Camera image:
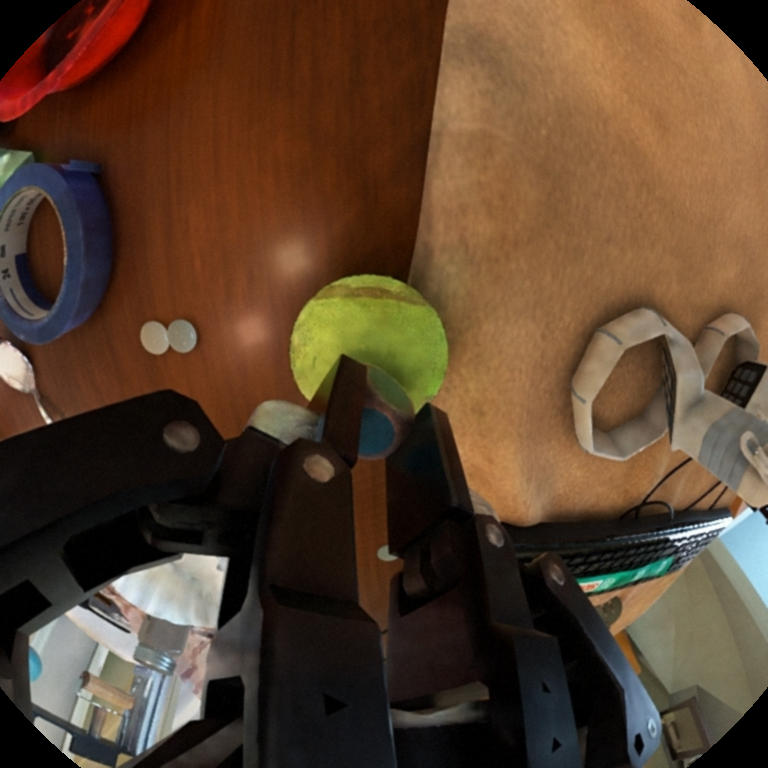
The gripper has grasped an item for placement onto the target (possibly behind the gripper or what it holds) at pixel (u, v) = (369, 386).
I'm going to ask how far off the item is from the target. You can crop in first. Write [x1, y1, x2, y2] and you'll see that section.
[270, 340, 390, 460]
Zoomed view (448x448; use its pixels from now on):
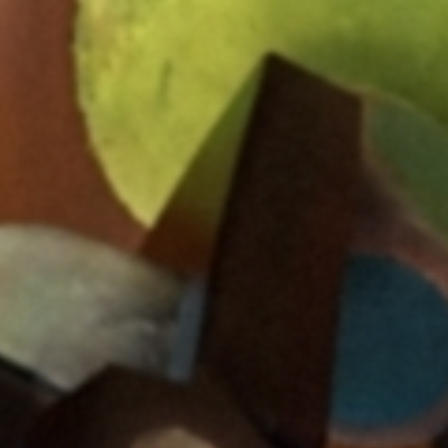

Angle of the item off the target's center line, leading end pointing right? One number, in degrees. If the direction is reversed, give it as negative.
-1

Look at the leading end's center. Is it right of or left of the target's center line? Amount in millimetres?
Right, 0.5 mm

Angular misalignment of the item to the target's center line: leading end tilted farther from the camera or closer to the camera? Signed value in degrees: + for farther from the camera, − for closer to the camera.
0
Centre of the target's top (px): [371, 172]
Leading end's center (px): [377, 203]
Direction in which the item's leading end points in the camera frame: [-0.04, -0.45, 0.89]
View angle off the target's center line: 27 deg
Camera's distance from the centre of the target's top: 10.9 cm
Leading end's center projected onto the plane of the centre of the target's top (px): [377, 175]
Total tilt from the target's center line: 1 deg
